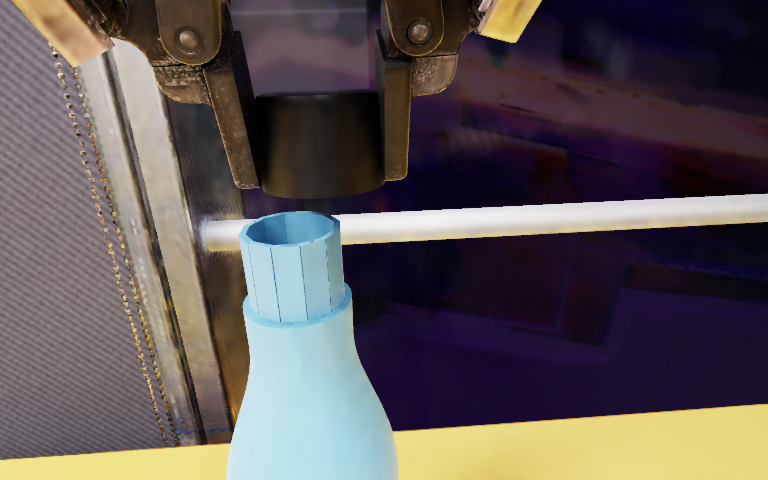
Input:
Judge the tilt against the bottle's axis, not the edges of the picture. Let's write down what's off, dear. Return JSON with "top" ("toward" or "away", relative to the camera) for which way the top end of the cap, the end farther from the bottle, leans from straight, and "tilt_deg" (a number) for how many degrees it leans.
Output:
{"top": "away", "tilt_deg": 4}
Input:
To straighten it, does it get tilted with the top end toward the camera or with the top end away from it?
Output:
Top toward
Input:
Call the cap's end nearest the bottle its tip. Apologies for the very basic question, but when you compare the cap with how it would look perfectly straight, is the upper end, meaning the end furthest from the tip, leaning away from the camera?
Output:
Yes
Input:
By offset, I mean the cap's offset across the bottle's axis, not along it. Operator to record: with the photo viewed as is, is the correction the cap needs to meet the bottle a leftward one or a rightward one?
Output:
Leftward
